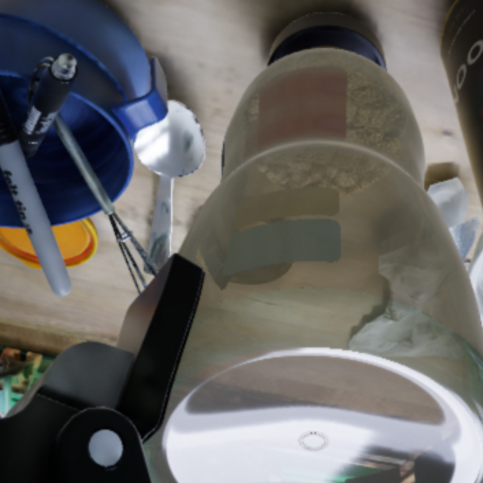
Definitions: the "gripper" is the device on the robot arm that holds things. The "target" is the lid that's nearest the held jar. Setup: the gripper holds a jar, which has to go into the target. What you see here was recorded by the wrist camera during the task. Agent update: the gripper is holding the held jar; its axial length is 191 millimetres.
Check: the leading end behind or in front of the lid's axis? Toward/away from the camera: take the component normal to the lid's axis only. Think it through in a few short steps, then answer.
Leading end at (325, 99), lid at (326, 81)
Gap along the axis ≈ 12.8 mm
Pushed straight in, it lands at (325, 85)
Its miss has a component of 4.3 px away from the viewer
Scale that way ≈ 1.61 px/mm
Offset = 4.3 / 1.61 = 2.7 mm
Final answer: behind

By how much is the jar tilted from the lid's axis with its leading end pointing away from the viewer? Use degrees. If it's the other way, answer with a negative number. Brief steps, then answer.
If it were straight, the jar would be seen about 34° from end-on
It's seen about 23° from end-on
Its tail end leans 34 - 23 = 11° toward the viewer, so its leading end points away from the viewer
Final answer: 11
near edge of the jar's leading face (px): (326, 45)
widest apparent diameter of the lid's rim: 113 px
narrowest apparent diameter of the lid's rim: 96 px
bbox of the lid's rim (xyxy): [270, 29, 383, 126]
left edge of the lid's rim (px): (269, 80)
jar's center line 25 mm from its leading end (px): (325, 119)
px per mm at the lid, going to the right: 1.9
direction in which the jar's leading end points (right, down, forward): [0.03, -0.49, 0.87]
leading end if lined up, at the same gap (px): (326, 94)
